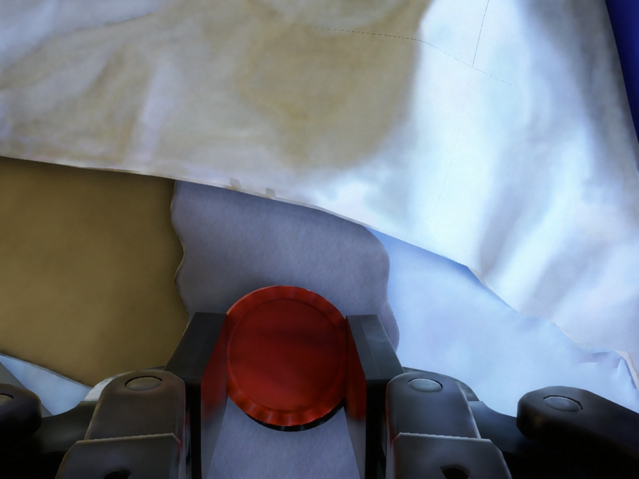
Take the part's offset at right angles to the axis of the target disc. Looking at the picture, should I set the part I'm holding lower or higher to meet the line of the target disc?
lower
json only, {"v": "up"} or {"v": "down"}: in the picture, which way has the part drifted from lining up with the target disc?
{"v": "up"}
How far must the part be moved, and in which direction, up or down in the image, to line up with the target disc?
5.0 mm down
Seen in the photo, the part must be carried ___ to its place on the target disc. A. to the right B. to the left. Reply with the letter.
A
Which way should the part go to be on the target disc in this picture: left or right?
right
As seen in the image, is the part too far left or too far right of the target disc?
Too far left
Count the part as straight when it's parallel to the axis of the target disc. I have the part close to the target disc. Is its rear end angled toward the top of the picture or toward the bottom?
Top
